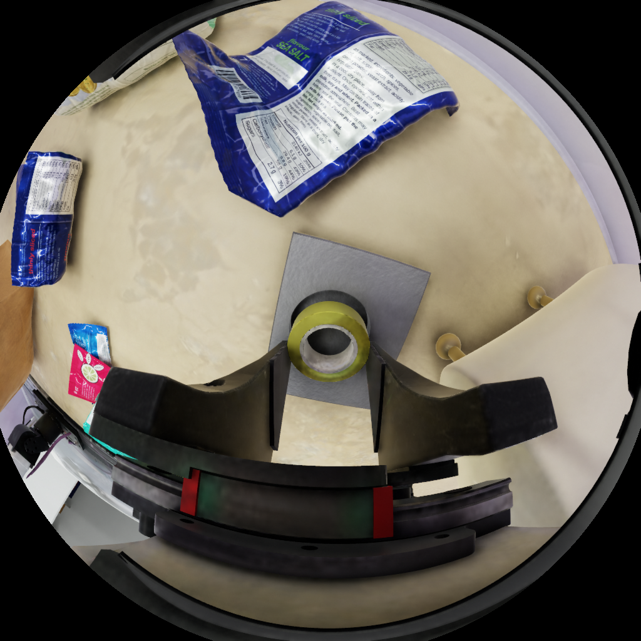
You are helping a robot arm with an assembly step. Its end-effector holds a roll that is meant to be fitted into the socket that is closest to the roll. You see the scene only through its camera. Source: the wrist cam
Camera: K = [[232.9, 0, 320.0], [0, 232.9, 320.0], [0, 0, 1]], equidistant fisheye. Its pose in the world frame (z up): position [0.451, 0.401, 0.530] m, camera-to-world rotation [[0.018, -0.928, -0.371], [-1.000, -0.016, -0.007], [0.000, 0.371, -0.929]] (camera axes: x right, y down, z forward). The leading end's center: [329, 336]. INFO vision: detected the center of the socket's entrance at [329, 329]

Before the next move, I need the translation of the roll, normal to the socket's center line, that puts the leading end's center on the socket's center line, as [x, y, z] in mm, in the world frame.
[3.4, -0.5, 0.0]
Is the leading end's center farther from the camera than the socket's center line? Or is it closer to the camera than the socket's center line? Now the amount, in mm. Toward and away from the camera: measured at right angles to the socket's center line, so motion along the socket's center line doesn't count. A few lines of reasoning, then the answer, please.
Leading end at [329, 336], socket at [329, 329]
Gap along the axis ≈ 2.7 mm
Pushed straight in, it lands at [329, 334]
Its miss has a component of 4.6 px farther from the camera
Scale that way ≈ 1.39 px/mm
Offset = 4.6 / 1.39 = 3.3 mm
Answer: farther, 3.3 mm
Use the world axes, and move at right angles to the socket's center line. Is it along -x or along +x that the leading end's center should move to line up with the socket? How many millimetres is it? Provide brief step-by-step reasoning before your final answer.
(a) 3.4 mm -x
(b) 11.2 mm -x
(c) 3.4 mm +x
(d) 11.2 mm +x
Move right ≈ 0.8 mm, along [0.11, -0.99, 0.00]
Move farther from the camera ≈ -3.3 mm, along [-0.99, -0.11, 0.00]
x: 0.8 × 0.11 + -3.3 × -0.99 = 3.4 mm
Answer: c
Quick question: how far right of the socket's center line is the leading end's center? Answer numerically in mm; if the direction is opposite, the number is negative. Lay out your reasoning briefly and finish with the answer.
Leading end at [329, 336], socket at [329, 329]
Gap along the axis ≈ 2.7 mm
Pushed straight in, it lands at [329, 334]
Its miss has a component of 1.3 px left
Scale that way ≈ 1.53 px/mm
Offset = 1.3 / 1.53 = 0.8 mm
Answer: -0.8
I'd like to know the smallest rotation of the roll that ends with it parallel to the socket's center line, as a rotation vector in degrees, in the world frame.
[3, 3, 0]
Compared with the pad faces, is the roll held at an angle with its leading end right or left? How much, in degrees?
0°
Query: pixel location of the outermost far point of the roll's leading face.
[331, 366]
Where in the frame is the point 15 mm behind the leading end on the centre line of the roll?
[328, 348]
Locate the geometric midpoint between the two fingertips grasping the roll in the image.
[328, 337]
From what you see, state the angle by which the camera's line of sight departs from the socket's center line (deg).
24°
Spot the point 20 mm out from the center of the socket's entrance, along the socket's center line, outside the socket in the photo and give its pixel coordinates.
[331, 344]
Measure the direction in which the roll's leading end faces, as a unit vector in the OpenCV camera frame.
[0.05, -0.42, 0.91]
